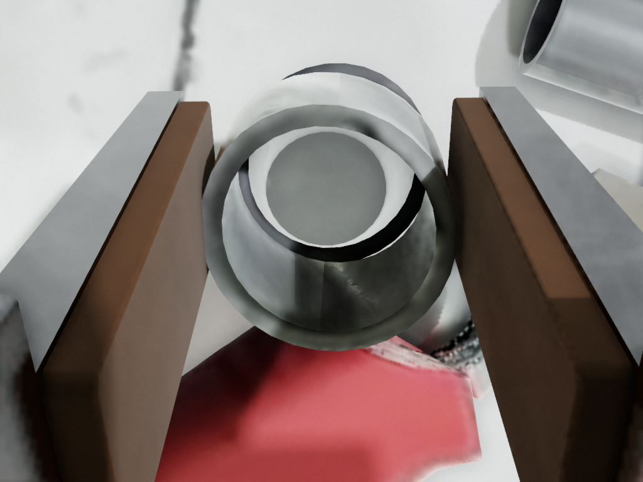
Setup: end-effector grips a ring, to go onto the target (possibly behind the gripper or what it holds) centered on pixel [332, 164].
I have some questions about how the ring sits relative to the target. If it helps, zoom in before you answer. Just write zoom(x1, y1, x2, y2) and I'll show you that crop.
zoom(150, 50, 550, 450)
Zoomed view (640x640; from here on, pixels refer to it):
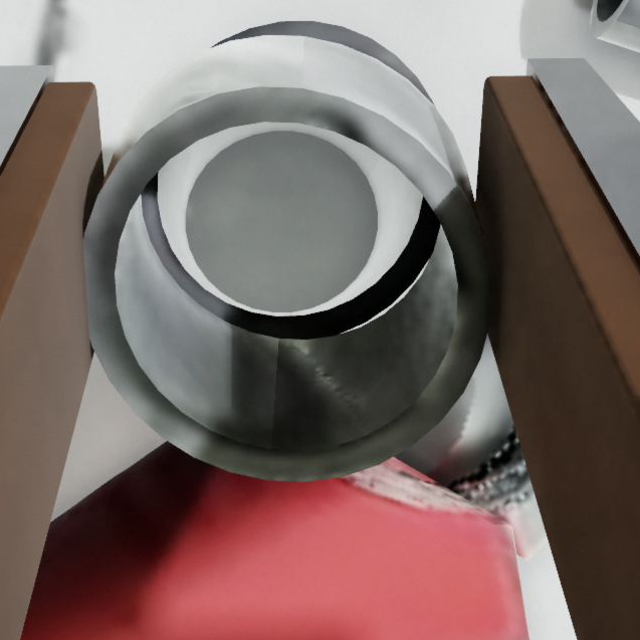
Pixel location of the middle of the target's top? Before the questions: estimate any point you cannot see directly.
(292, 183)
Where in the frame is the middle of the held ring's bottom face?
(290, 203)
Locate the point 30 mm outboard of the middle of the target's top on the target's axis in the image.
(331, 134)
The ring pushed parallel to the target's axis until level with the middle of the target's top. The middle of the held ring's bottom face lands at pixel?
(286, 207)
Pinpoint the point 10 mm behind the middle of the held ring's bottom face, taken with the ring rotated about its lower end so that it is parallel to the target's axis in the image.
(300, 192)
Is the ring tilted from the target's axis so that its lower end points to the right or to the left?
right
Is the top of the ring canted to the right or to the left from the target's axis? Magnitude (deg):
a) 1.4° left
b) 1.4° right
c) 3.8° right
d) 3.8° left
d
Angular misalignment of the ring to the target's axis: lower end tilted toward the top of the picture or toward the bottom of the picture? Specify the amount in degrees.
20.7° up
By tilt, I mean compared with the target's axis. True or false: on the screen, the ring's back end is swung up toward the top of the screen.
False
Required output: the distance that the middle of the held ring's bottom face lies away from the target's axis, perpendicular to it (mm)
2
